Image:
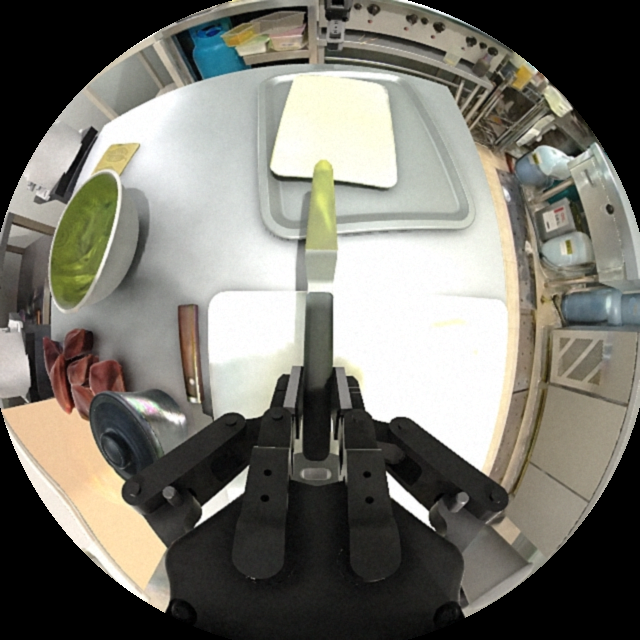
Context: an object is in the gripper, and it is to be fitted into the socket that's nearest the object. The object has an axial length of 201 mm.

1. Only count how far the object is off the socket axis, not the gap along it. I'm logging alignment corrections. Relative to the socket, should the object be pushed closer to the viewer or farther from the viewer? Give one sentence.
It should be pushed farther from the viewer.
